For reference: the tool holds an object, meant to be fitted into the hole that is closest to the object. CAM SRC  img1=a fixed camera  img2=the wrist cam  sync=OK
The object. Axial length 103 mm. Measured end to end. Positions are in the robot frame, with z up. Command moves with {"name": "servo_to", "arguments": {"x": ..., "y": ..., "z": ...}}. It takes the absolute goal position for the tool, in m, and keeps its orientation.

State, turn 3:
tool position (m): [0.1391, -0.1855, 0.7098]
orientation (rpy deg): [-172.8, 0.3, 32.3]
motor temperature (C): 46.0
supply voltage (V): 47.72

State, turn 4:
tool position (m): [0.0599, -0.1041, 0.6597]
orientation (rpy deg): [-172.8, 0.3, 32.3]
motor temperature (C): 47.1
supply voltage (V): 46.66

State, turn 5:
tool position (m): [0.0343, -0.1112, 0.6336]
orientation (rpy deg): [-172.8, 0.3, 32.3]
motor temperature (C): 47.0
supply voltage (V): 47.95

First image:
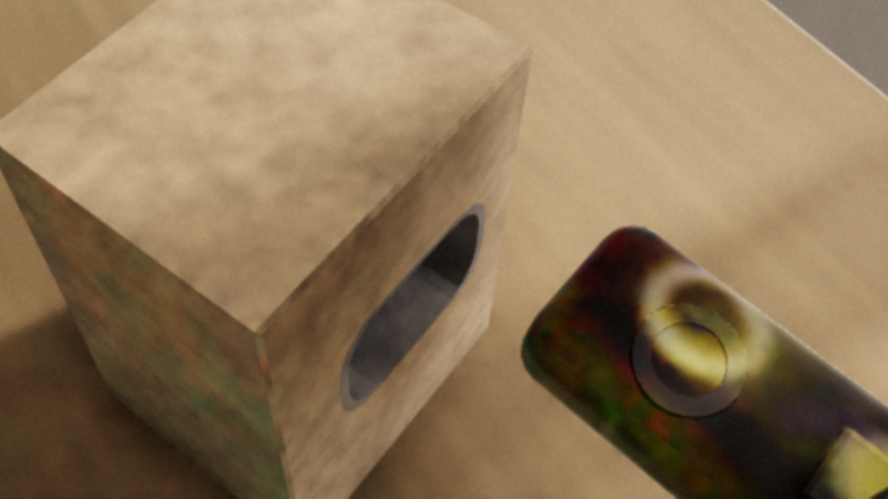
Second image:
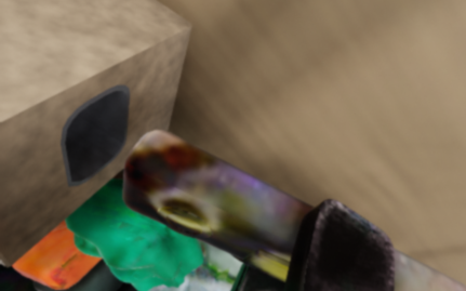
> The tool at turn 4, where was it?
[0.0599, -0.1041, 0.6597]
